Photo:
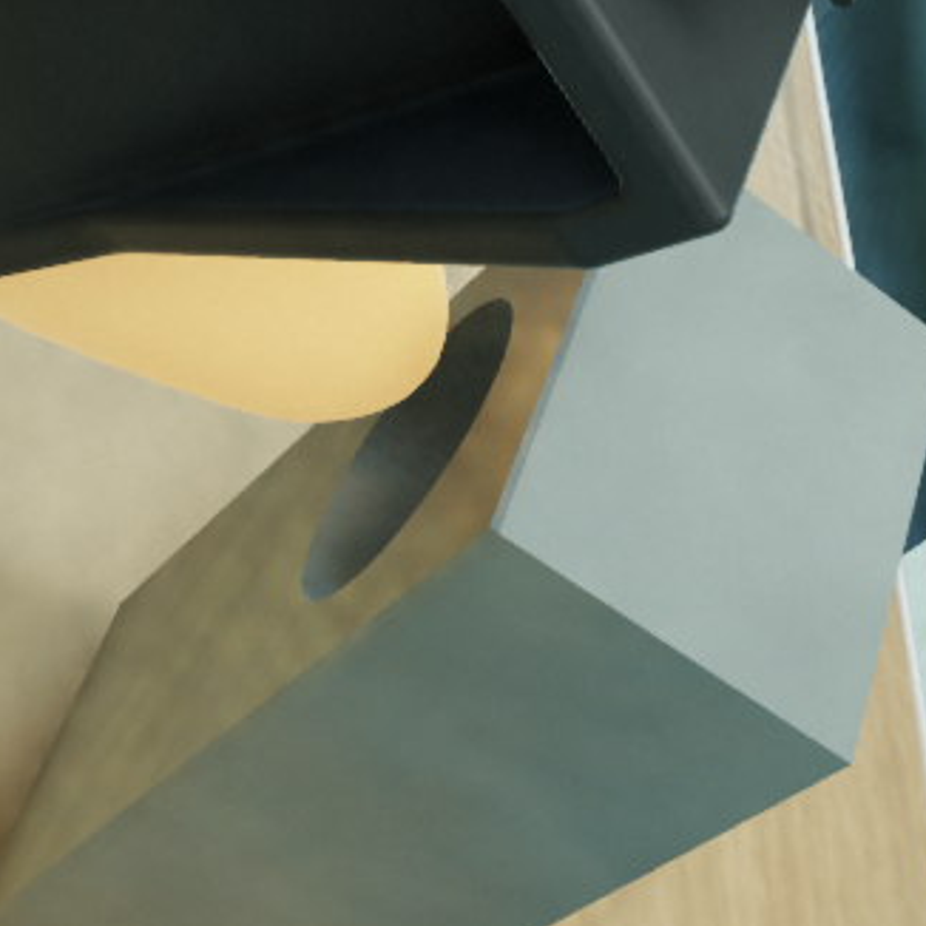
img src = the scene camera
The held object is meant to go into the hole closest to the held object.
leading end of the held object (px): [424, 375]
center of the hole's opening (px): [405, 448]
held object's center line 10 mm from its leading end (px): [322, 297]
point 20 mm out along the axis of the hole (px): [189, 305]
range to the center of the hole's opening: 19.3 cm
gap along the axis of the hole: 2 mm
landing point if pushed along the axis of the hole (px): [447, 390]
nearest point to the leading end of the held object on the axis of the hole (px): [382, 433]
